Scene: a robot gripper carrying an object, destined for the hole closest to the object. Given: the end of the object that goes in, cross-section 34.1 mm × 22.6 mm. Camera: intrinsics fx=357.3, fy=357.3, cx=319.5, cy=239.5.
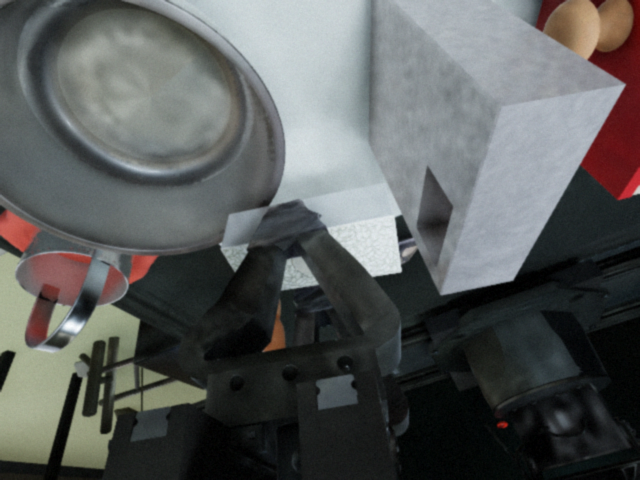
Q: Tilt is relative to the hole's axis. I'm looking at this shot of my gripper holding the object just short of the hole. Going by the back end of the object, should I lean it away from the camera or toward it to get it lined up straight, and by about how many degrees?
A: Toward the camera, 11°

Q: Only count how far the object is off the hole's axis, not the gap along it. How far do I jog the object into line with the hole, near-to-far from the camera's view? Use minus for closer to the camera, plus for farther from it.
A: -15.5 mm

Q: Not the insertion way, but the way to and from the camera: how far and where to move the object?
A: 15.5 mm closer to the camera

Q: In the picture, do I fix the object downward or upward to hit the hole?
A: Fix it upward in the picture.
